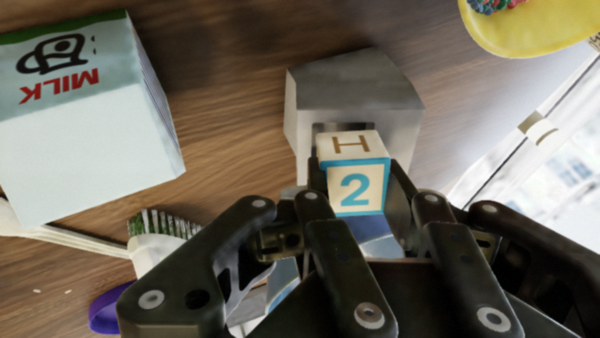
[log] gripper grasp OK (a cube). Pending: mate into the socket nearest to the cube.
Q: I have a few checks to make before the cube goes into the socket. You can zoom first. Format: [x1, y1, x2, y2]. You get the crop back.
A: [280, 110, 430, 260]
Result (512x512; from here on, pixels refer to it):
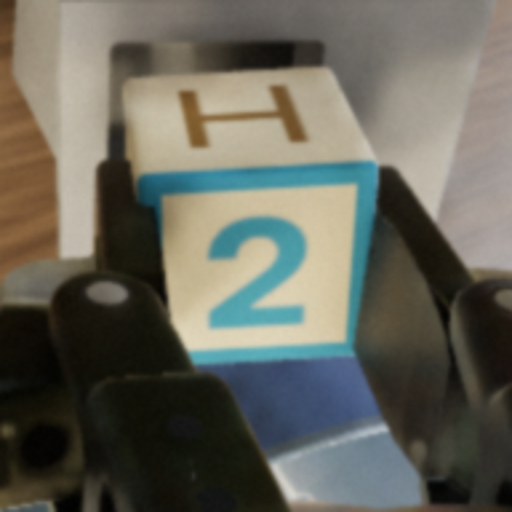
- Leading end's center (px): (225, 161)
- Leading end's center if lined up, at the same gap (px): (216, 164)
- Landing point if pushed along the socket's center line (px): (218, 124)
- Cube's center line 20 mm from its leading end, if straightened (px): (242, 251)
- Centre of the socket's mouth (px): (209, 128)
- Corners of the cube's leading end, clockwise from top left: (122, 75), (331, 62), (320, 240), (129, 251)
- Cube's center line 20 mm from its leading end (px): (244, 229)
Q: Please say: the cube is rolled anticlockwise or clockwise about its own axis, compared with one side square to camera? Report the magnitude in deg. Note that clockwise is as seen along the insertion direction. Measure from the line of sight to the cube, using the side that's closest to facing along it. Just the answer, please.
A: 14 degrees clockwise
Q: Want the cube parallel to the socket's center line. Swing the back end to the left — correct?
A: Yes
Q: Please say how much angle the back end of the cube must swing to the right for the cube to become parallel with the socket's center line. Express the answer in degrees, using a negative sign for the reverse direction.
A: -2
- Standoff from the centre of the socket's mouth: 9 mm
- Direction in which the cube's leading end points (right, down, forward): [-0.02, -0.50, 0.86]
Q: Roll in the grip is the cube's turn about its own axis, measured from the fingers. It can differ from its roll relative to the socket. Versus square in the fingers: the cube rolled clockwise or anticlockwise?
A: Anticlockwise
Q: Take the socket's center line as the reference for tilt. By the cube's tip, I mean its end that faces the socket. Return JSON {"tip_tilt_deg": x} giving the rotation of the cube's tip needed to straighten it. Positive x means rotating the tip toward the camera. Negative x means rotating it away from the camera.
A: {"tip_tilt_deg": 11}
